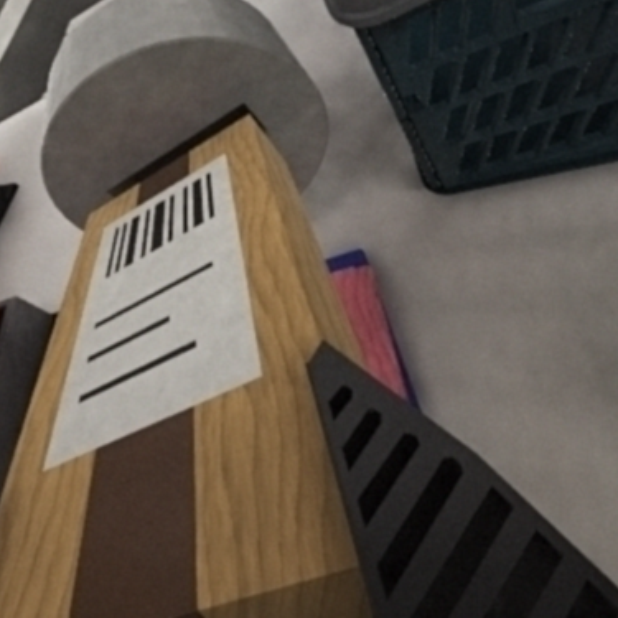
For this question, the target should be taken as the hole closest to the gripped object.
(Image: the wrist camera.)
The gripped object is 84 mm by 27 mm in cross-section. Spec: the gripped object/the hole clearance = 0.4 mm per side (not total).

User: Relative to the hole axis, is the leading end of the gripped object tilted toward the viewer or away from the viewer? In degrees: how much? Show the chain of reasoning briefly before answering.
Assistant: If it were straight, the gripped object would be seen about 49° from end-on
It's seen about 33° from end-on
Its back end leans 49 - 33 = 16° toward the viewer, so its leading end points away from the viewer
Final answer: Away, 16°
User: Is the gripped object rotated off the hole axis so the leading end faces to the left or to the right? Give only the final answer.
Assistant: Right
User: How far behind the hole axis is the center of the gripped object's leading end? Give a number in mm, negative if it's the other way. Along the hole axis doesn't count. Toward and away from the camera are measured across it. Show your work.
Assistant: Leading end at (183, 189), hole at (187, 164)
Gap along the axis ≈ 32.7 mm
Pushed straight in, it lands at (171, 139)
Its miss has a component of 27.9 px toward the viewer
Scale that way ≈ 1.47 px/mm
Offset = 27.9 / 1.47 = 19.0 mm
Final answer: -19.0
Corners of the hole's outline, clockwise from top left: (106, 191), (243, 102), (272, 135), (139, 216)
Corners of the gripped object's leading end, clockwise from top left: (88, 214), (249, 113), (286, 162), (126, 255)
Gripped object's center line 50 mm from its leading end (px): (182, 275)
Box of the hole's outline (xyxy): [106, 102, 272, 216]
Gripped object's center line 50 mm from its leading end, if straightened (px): (208, 299)
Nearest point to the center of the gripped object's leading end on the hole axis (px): (200, 215)
